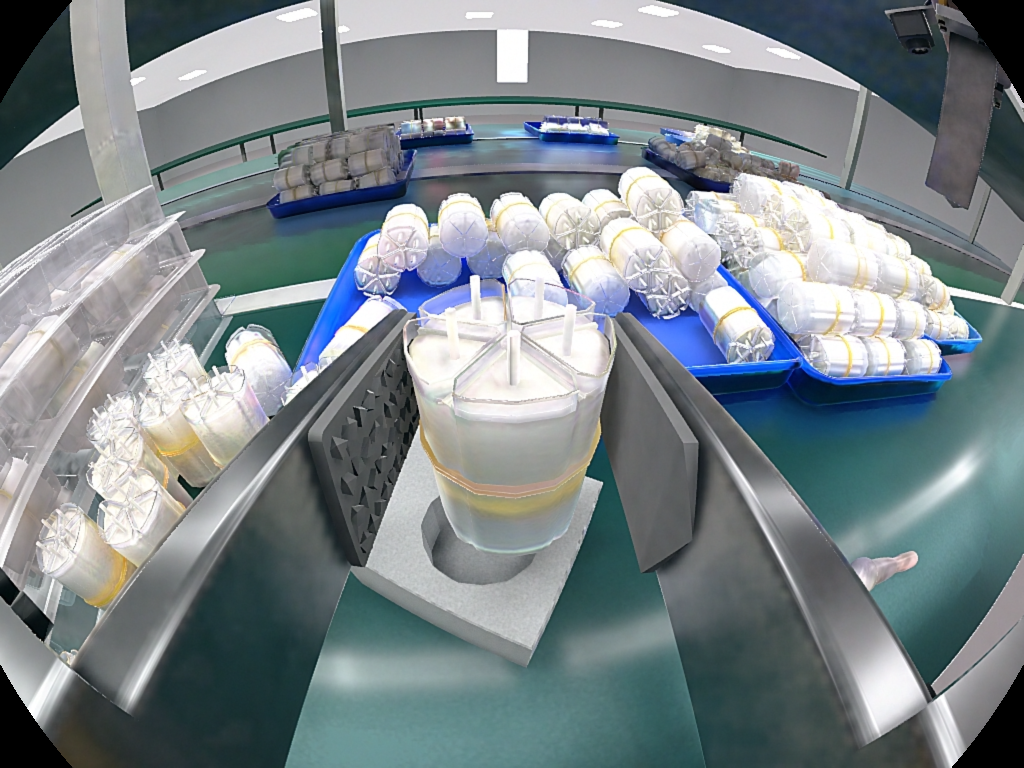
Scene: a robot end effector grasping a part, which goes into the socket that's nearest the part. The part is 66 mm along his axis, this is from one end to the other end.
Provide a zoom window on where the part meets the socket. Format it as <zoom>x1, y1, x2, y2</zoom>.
<zoom>290, 260, 750, 720</zoom>
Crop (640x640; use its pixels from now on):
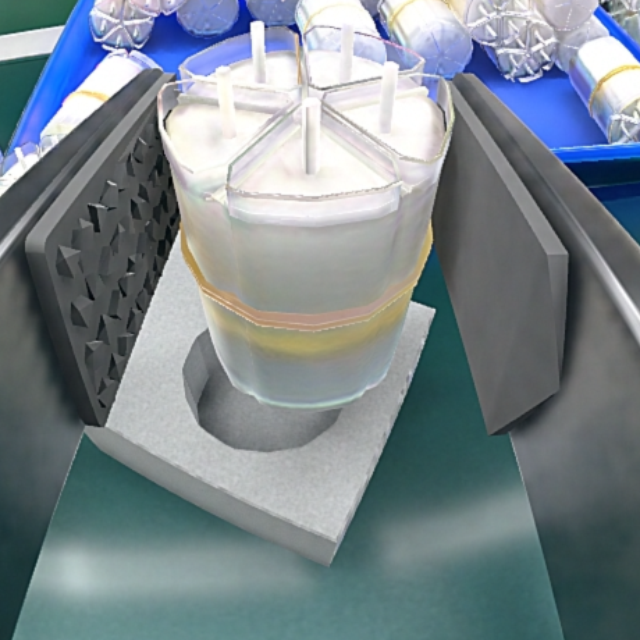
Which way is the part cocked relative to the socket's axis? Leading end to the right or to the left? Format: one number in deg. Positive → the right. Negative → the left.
0
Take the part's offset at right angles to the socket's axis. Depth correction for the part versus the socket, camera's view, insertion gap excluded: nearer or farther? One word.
farther
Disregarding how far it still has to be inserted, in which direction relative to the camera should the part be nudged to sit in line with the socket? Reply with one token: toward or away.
away
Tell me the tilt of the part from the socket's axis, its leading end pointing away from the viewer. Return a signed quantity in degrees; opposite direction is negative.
-1
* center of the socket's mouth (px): (266, 374)
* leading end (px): (305, 333)
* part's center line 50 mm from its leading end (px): (306, 146)
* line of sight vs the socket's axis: 27°
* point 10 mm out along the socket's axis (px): (263, 354)
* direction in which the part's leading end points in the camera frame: [0.00, 0.74, 0.67]
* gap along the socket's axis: 23.4 mm
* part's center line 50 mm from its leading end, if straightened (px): (306, 148)
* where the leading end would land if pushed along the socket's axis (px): (305, 382)
